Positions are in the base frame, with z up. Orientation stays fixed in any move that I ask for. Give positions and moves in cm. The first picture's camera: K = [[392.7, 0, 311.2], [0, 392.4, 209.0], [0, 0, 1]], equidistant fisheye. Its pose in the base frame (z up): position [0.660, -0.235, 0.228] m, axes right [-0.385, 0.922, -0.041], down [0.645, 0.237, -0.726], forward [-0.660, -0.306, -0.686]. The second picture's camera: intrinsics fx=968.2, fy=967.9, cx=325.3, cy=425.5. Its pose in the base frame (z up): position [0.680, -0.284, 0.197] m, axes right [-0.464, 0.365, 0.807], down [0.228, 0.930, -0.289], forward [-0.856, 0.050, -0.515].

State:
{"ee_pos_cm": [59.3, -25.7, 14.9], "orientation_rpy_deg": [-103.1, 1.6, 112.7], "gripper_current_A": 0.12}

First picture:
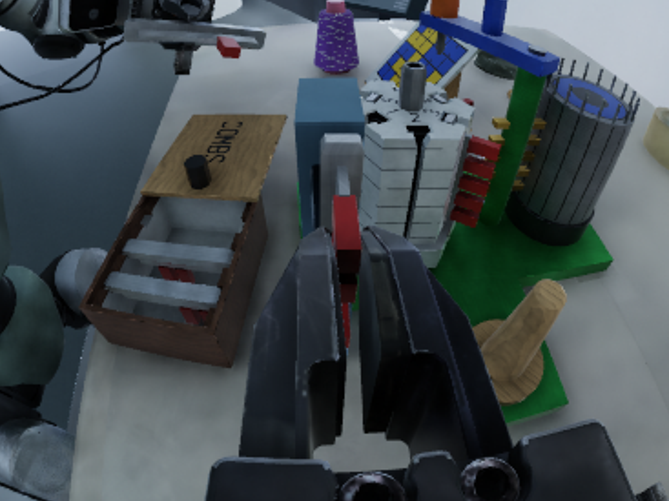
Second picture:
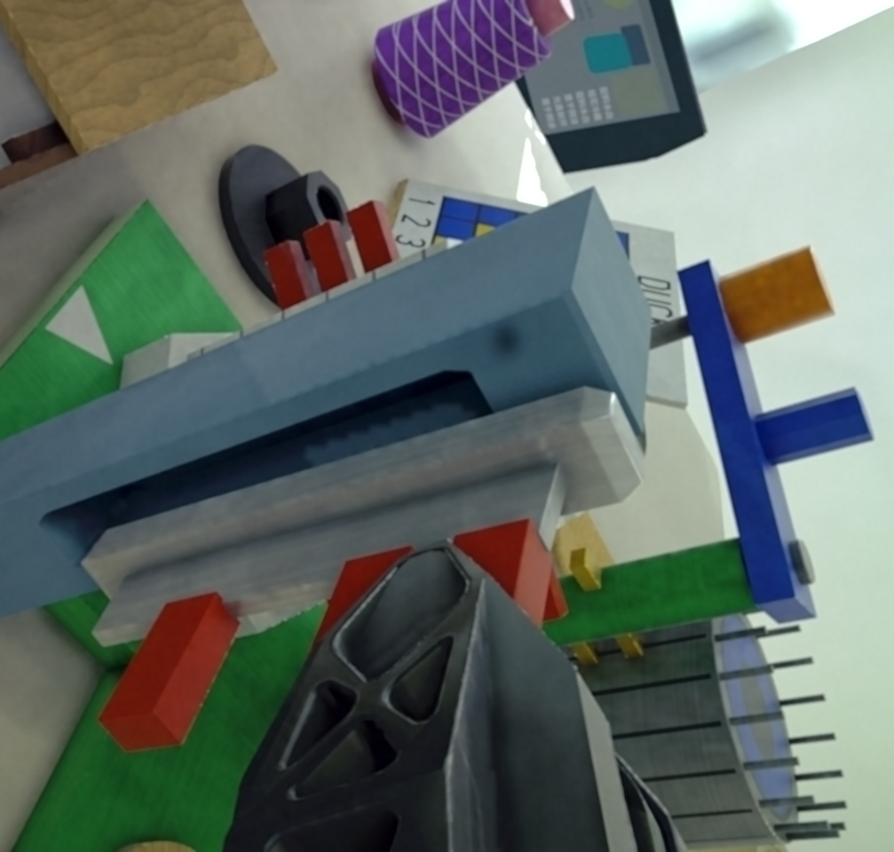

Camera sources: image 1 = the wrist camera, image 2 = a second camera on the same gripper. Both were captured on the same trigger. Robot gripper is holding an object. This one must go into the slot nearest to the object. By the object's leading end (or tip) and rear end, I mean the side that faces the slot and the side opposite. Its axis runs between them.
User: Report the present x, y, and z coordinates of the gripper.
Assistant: [59.3, -25.7, 14.9]
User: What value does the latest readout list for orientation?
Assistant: [-103.1, 1.6, 112.7]
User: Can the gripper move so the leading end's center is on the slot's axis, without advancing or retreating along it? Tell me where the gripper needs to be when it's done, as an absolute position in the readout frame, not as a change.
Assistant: [59.4, -26.0, 13.1]
